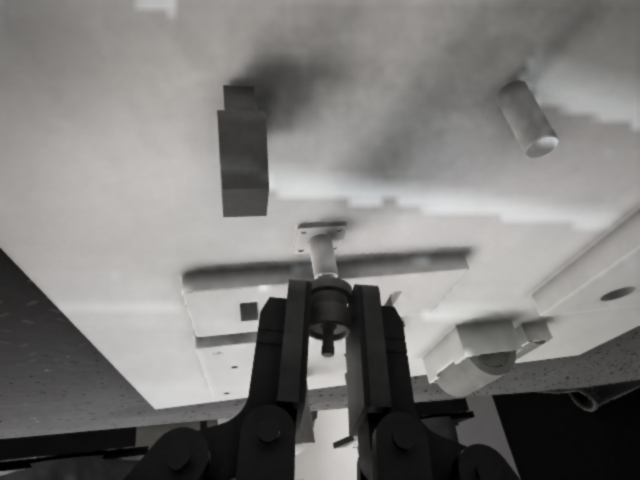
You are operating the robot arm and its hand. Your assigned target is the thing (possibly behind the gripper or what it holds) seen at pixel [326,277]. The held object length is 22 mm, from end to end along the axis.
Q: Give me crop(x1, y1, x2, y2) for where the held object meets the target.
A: crop(220, 240, 400, 420)
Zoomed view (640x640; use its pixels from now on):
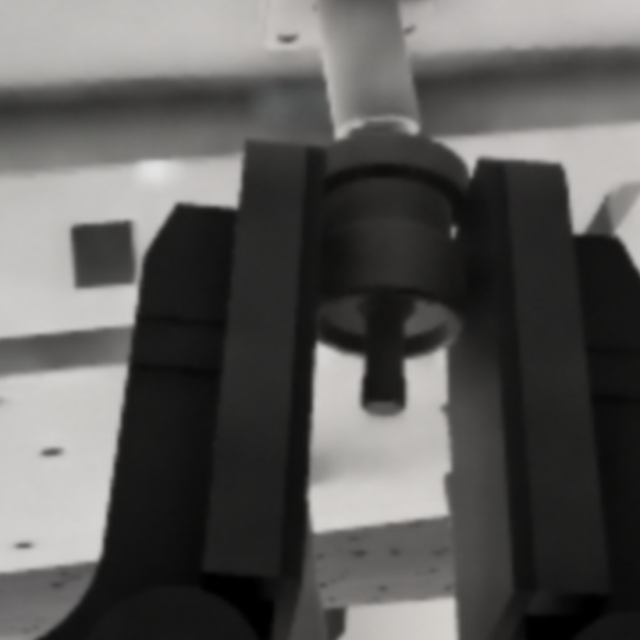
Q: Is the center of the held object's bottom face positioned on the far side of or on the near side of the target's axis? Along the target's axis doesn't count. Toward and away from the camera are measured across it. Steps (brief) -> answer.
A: Leading end at (387, 173), target at (378, 134)
Gap along the axis ≈ 7.2 mm
Pushed straight on, it lands at (374, 102)
Its miss has a component of 32.6 px to the near side
Scale that way ≈ 4.71 px/mm
Offset = 32.6 / 4.71 = 6.9 mm
Final answer: Near side
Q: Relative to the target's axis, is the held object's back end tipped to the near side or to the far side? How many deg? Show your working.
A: If it were straight, the held object would be seen about 66° from end-on
It's seen about 59° from end-on
Its back end leans 66 - 59 = 7° to the near side, so its leading end points to the far side
Final answer: Near side, 7°
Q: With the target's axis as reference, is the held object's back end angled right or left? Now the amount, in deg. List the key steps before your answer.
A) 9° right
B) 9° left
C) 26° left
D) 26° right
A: Leading end at (387, 173)
20 mm back along its center line: (383, 384)
If it were straight, that would be at (426, 391)
The difference has a component of 40.2 px left
At about 12.14 px/mm, that's 40.2 / 12.14 = 3.3 mm
Its back end leans asin(3.3 / 20) = 9° that way, so its leading end points right
Final answer: B
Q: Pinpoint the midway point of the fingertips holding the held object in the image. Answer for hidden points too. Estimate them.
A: (389, 280)
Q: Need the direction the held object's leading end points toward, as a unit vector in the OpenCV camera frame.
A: [0.03, -0.79, 0.61]
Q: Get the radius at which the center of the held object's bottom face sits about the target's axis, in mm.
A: 6.9 mm
